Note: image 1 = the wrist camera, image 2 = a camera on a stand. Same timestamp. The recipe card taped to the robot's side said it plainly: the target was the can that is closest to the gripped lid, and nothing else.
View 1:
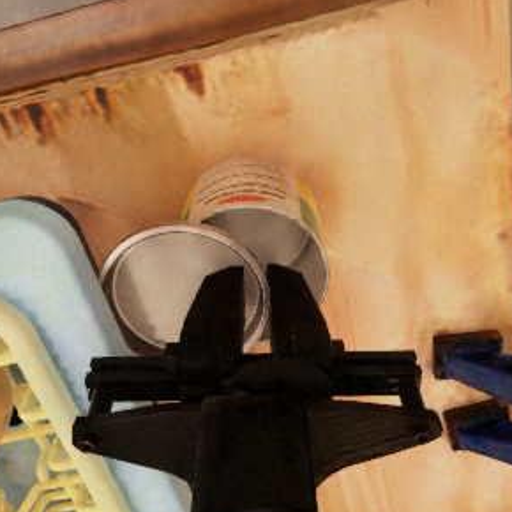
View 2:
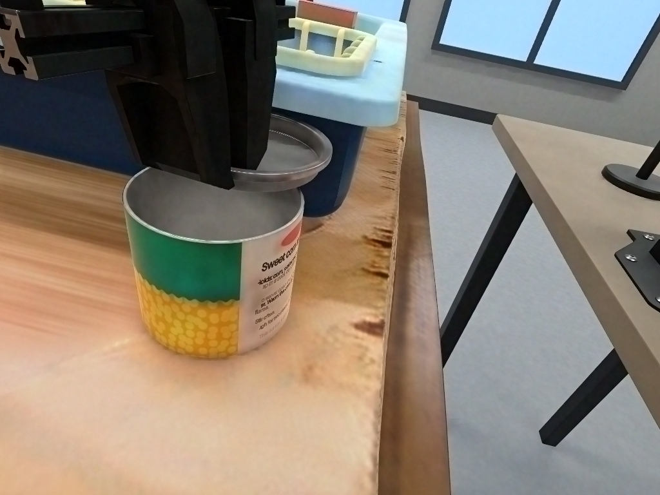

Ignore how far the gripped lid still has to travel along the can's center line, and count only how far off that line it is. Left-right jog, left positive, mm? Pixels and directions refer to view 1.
-22.6 mm
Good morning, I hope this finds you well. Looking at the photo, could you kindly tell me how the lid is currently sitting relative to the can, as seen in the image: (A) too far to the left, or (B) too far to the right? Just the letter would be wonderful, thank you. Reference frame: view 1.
A
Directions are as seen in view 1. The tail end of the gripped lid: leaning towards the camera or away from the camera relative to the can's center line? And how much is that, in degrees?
towards, 1°
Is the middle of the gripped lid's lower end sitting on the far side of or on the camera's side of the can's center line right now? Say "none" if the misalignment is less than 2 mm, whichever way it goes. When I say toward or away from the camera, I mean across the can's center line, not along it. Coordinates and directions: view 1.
far side
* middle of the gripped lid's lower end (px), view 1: (186, 290)
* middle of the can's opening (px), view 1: (249, 278)
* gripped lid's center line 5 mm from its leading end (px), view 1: (184, 297)
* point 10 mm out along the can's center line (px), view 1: (249, 292)
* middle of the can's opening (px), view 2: (218, 191)
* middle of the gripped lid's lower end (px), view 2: (250, 157)
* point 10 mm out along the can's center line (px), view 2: (218, 165)
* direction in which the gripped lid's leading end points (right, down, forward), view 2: [-0.17, 0.79, 0.59]
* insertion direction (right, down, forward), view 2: [-0.16, 0.80, 0.58]
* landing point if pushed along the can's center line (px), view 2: (250, 168)
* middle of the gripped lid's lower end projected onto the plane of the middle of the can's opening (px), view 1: (187, 284)
